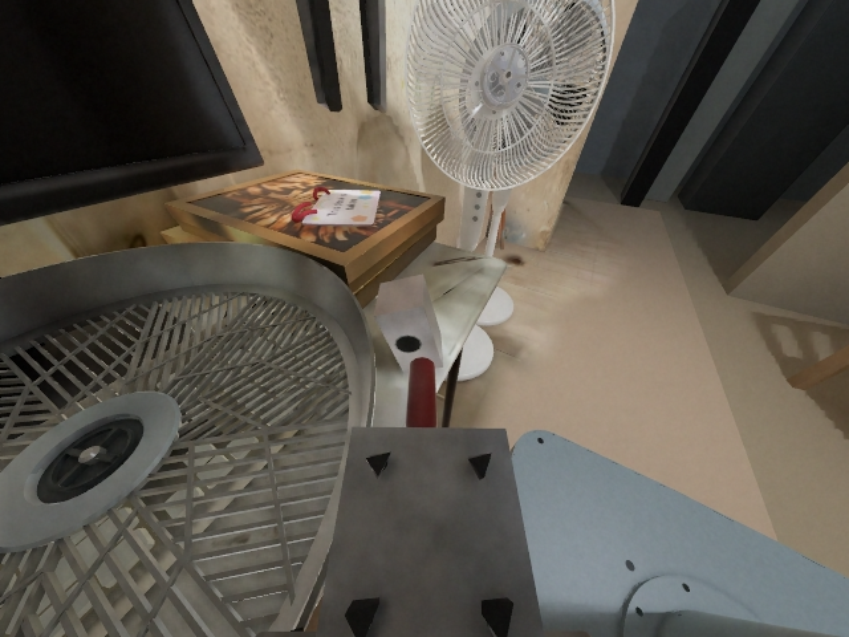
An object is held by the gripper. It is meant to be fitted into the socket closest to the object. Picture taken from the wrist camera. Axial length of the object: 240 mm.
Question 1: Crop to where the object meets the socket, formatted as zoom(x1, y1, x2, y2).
zoom(350, 280, 500, 430)
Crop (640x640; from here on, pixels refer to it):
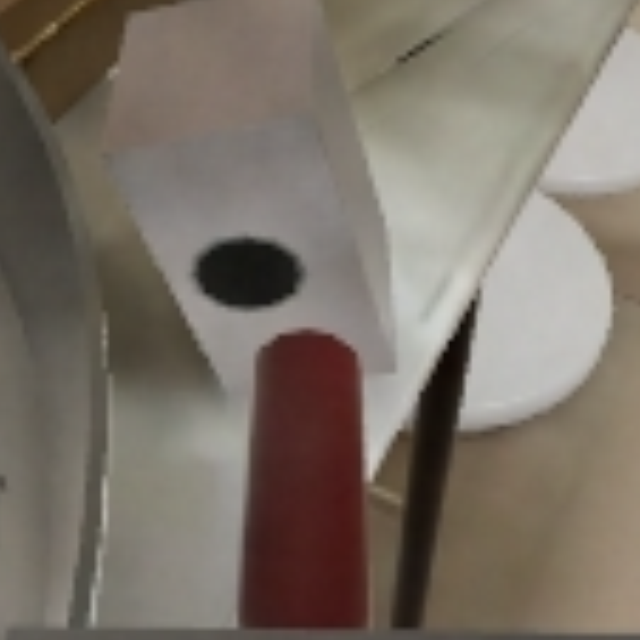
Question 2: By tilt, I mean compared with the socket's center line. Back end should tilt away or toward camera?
away
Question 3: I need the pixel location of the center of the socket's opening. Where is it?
[247, 275]
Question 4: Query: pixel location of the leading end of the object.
[306, 352]
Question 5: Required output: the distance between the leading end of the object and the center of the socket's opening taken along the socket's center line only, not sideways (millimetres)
19.1 mm
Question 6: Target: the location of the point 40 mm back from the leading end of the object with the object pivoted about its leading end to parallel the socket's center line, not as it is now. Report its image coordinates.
[306, 552]
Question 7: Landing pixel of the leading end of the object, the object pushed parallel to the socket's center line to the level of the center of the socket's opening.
[306, 276]
